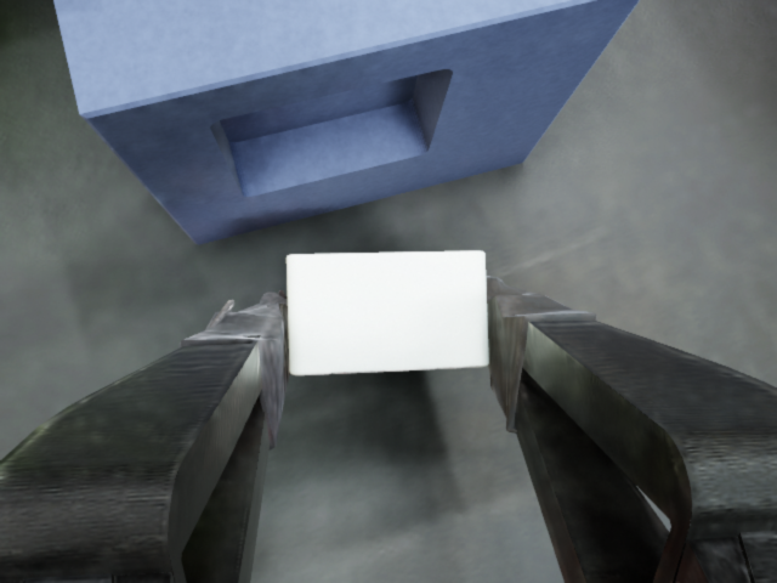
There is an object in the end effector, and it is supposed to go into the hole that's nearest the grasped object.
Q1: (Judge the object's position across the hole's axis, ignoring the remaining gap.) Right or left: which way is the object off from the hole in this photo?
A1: It's off to the right.

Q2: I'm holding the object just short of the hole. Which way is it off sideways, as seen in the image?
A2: Right.

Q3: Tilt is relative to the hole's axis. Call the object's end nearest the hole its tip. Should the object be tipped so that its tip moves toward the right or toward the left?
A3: Its tip should move toward the left.

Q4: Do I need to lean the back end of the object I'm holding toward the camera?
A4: Yes.

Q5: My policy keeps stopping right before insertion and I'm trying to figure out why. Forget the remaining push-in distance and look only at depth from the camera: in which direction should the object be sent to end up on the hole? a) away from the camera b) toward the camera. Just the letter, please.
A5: b

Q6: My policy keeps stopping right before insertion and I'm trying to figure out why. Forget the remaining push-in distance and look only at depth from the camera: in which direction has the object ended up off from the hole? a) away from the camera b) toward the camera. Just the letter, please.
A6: a
